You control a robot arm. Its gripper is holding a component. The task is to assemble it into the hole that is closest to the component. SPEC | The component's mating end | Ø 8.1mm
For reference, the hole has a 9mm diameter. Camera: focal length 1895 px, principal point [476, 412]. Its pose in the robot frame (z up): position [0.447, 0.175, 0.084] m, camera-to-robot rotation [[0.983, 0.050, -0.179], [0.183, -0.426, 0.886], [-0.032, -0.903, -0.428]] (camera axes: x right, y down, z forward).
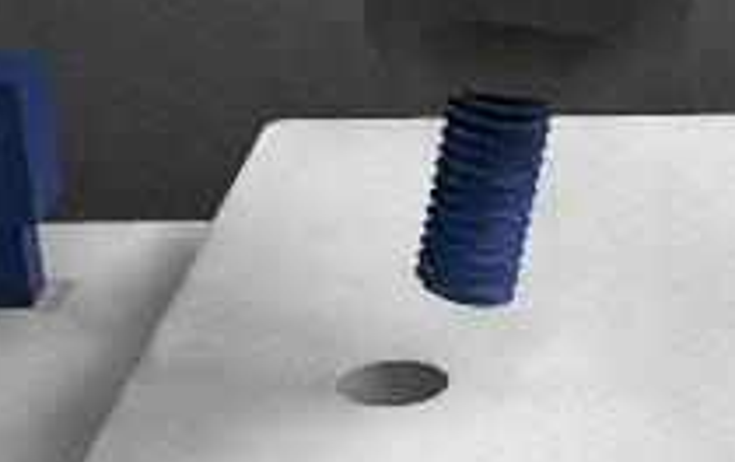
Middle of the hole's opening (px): [392, 381]
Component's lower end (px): [464, 285]
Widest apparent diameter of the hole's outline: 111 px
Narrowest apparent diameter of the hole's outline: 45 px
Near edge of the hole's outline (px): [392, 405]
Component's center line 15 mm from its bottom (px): [500, 106]
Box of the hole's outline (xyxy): [336, 359, 447, 405]
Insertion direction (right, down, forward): [0.03, 0.90, 0.43]
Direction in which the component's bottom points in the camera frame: [-0.19, 0.88, 0.44]
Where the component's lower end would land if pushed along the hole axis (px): [467, 379]
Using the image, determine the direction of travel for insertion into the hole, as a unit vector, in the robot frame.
[0.00, 0.00, -1.00]
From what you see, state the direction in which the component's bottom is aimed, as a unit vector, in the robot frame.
[-0.22, -0.02, -0.98]
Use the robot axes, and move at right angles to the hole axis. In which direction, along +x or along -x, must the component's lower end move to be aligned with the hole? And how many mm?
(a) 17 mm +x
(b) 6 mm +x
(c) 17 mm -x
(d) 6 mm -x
d
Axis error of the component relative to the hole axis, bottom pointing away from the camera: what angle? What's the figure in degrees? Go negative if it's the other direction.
+2.0
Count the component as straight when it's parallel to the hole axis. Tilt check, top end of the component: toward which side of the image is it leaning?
Right
